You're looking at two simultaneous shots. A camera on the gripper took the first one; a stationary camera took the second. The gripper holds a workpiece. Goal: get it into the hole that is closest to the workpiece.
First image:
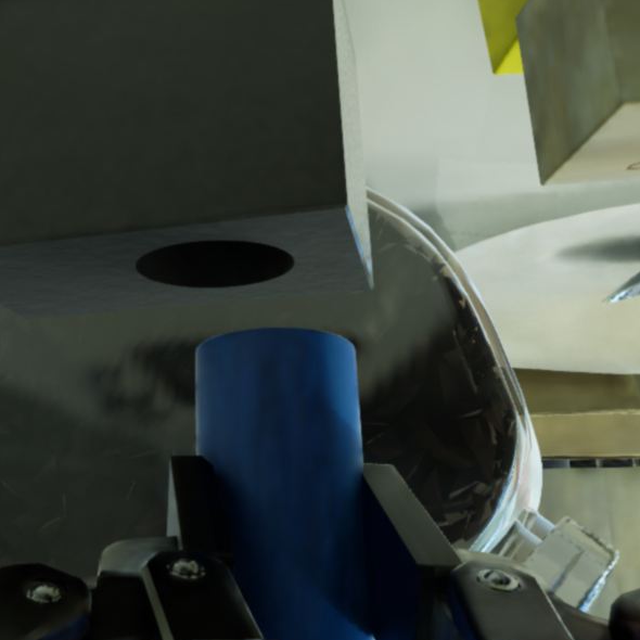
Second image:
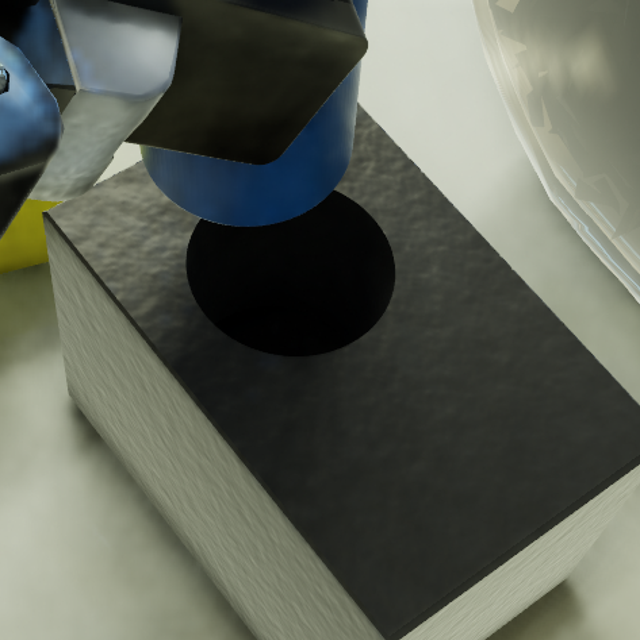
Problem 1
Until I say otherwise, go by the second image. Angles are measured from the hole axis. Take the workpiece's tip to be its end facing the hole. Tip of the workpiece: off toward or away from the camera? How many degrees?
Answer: Away, 3°
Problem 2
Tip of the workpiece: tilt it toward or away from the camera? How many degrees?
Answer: Toward, 3°
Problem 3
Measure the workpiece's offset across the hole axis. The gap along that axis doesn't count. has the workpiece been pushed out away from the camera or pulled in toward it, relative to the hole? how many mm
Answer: pushed out away from the camera, 8 mm
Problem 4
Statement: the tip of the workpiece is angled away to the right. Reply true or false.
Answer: true
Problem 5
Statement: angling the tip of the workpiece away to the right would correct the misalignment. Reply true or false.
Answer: false
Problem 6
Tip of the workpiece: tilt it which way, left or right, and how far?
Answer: 3° to the left
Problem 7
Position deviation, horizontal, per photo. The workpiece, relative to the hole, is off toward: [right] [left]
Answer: Left
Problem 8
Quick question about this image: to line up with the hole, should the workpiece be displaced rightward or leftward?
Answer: It should be displaced rightward.
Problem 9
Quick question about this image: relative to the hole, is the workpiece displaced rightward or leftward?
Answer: It's displaced leftward.
